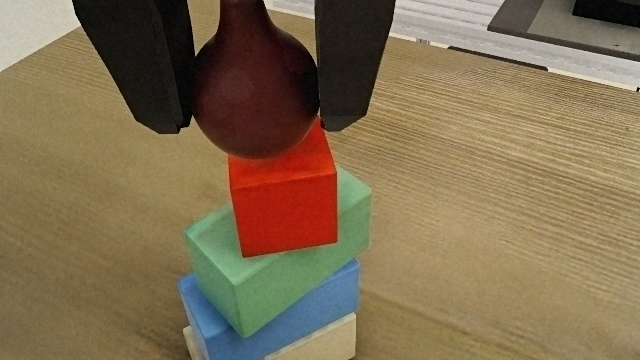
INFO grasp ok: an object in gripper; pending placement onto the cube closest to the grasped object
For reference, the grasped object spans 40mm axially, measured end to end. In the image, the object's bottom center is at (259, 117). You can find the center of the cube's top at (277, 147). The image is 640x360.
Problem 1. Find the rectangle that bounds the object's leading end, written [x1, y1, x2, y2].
[203, 77, 315, 161]

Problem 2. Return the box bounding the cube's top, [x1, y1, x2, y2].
[222, 111, 338, 188]

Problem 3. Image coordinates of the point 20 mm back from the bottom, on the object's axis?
(250, 58)

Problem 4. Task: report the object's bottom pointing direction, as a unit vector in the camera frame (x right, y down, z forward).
[0.02, 0.59, 0.81]

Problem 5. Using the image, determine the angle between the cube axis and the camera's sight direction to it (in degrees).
52

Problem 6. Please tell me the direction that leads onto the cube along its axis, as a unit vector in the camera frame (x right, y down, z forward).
[0.03, 0.74, 0.67]

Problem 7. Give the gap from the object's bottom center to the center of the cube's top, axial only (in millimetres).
15

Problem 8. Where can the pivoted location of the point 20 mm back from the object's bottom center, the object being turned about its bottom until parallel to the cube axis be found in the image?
(250, 48)

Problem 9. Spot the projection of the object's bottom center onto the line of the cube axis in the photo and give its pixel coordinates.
(272, 102)

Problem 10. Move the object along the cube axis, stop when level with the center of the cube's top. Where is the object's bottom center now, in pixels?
(264, 162)

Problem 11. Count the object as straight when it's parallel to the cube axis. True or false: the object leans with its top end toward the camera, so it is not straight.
True

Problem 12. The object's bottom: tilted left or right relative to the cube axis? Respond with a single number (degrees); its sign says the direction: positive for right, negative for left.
1

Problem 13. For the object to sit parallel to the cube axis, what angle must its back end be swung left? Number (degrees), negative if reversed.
-1

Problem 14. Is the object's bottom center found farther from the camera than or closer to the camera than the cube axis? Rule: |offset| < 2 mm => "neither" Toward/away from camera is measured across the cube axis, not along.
Closer

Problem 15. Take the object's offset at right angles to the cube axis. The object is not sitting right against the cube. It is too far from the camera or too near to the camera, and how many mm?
Too near to the camera, by 6 mm.

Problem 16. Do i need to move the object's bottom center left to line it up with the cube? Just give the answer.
No

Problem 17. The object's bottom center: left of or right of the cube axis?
Left
